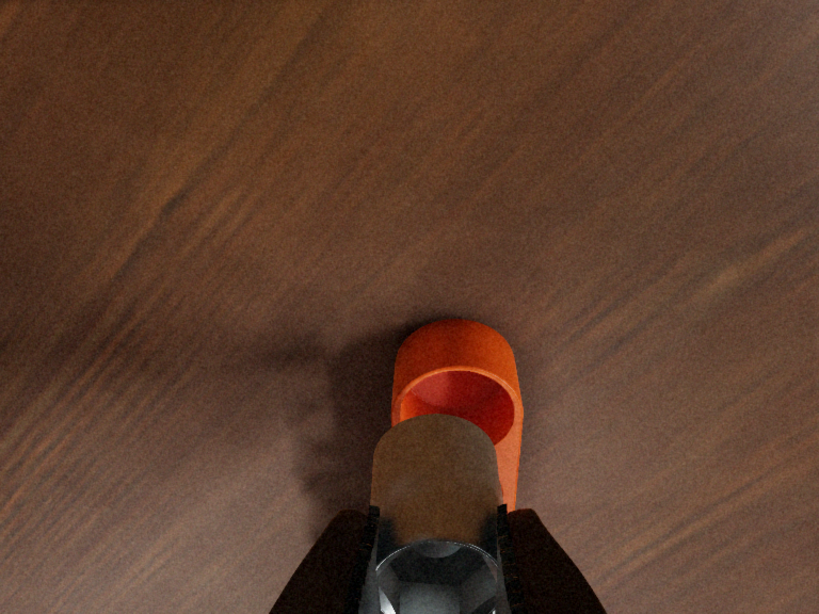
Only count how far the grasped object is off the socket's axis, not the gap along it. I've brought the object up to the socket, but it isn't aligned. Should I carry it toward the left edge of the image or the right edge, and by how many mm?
The right edge, 3 mm

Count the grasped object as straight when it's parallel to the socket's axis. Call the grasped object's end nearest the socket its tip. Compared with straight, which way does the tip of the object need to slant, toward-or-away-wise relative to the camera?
Toward the camera

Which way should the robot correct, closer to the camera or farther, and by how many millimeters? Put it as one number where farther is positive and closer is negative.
+3 mm

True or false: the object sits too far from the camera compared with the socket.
False
